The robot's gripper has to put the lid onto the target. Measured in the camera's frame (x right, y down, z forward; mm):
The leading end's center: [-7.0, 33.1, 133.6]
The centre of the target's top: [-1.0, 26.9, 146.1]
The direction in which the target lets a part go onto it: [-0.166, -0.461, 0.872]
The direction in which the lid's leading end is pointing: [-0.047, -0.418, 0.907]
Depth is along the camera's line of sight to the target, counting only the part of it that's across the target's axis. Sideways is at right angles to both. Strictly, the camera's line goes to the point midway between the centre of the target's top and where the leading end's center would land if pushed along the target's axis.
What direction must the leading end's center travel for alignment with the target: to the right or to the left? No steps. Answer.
right
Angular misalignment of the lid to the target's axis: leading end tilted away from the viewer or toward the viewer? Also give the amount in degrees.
4 degrees away
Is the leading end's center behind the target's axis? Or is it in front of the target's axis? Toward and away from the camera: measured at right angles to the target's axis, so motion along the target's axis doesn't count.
in front
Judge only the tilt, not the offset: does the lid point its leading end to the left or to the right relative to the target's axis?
right
